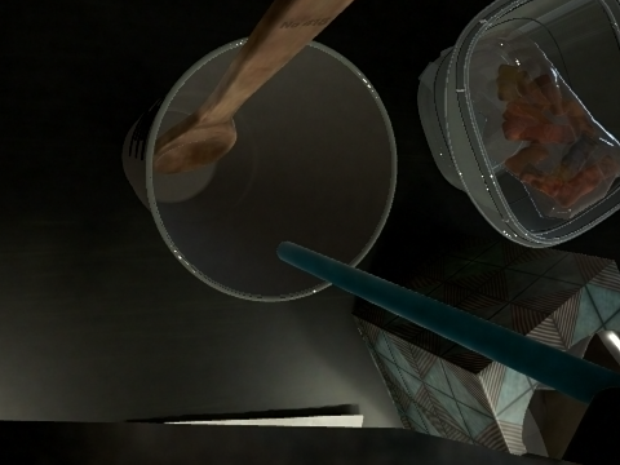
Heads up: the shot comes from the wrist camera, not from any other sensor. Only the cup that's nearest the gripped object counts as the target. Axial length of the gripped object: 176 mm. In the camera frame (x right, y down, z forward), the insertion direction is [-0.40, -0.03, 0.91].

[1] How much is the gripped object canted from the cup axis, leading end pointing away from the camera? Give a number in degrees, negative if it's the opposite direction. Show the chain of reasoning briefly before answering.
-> If it were straight, the gripped object would be seen about 25° from end-on
It's seen about 26° from end-on
Its tail end leans 26 - 25 = 1° away from the camera, so its leading end points towards the camera
Final answer: -1
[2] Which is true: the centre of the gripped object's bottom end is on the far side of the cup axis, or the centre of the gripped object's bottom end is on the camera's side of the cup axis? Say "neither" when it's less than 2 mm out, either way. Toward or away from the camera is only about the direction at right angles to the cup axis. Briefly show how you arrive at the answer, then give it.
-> Leading end at (284, 250), cup at (282, 169)
Gap along the axis ≈ 1.8 mm
Pushed straight in, it lands at (283, 249)
Its miss has a component of 21.2 px away from the camera
Scale that way ≈ 2.51 px/mm
Offset = 21.2 / 2.51 = 8.4 mm
Final answer: Far side
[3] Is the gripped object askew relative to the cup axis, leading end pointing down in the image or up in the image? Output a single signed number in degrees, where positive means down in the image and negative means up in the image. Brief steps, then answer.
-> Leading end at (284, 250)
50 mm back along its center line: (353, 280)
If it were straight, that would be at (352, 277)
The difference has a component of 2.2 px down in the image
At about 3.44 px/mm, that's 2.2 / 3.44 = 0.6 mm
Its tail end leans asin(0.6 / 50) = 1° that way, so its leading end points up in the image
Final answer: -1
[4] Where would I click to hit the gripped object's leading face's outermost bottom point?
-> (282, 260)
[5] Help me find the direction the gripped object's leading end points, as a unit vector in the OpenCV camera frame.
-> [-0.41, -0.04, 0.91]
